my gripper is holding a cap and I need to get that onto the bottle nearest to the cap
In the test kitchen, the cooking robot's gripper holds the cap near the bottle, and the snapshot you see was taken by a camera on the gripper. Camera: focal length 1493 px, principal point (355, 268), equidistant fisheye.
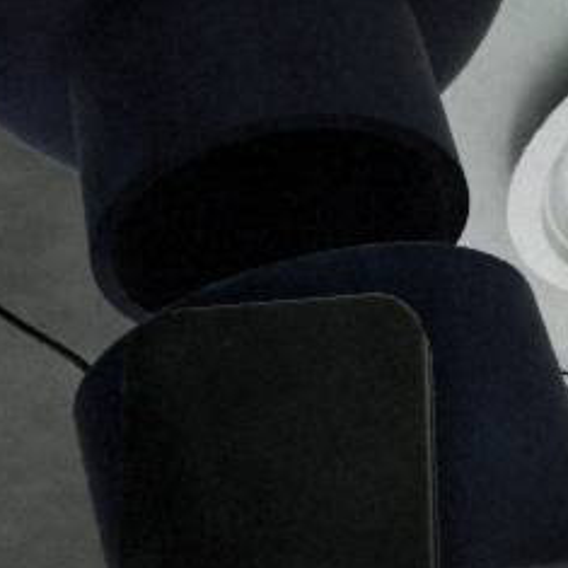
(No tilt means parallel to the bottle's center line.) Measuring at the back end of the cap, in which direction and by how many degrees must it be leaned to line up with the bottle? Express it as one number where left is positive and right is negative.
+3°
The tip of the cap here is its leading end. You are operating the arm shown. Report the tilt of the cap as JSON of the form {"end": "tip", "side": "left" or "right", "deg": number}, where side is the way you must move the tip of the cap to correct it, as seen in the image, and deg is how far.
{"end": "tip", "side": "right", "deg": 3}
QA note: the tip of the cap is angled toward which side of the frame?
Left
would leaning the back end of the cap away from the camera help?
no
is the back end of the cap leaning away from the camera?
yes
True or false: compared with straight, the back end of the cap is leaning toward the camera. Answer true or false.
false
